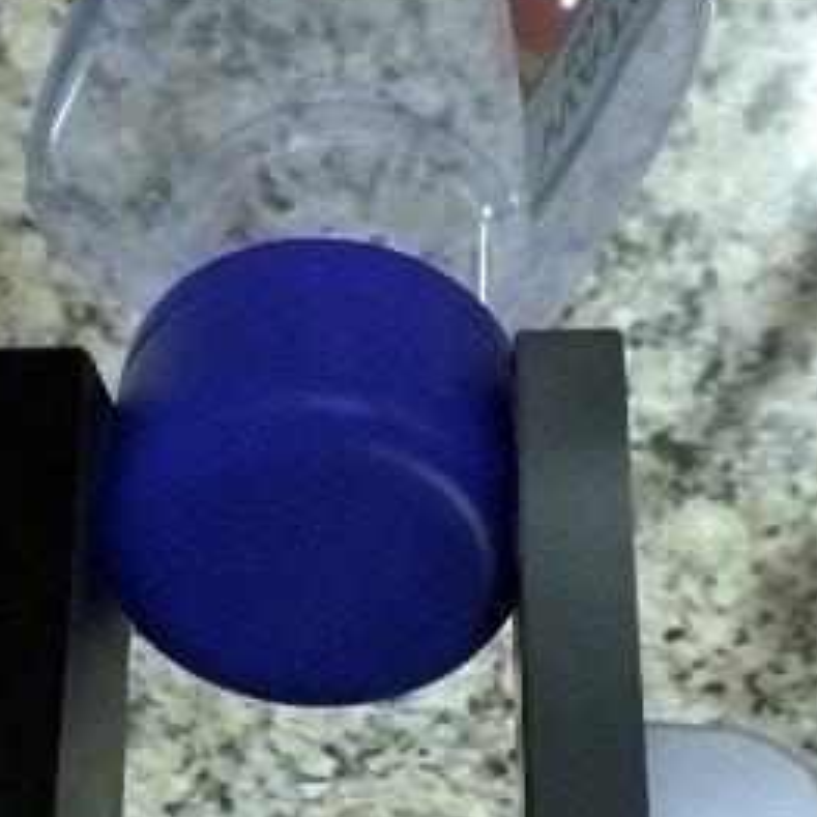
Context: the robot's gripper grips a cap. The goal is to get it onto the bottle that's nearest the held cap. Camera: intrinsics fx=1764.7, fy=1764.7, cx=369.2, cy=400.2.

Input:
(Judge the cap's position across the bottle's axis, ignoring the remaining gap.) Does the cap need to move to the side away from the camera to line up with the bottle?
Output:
Yes

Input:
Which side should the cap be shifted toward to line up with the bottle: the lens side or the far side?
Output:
the far side

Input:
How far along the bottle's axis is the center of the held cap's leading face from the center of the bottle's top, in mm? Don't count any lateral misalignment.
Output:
7.9 mm

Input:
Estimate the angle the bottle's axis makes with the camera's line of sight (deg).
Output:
37°

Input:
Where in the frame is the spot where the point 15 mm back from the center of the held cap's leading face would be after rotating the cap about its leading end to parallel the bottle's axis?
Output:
(310, 540)

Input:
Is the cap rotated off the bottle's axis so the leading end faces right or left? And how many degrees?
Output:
left, 1°

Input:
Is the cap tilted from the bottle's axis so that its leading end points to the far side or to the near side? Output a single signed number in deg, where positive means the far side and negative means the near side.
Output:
-1

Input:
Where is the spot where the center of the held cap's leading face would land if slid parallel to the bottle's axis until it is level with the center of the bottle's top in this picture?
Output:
(330, 346)

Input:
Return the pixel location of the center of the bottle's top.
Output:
(335, 369)

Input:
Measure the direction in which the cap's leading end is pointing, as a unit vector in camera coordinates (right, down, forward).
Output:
[0.03, -0.62, 0.79]

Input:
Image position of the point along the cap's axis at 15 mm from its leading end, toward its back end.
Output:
(312, 542)

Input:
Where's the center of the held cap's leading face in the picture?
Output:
(324, 407)
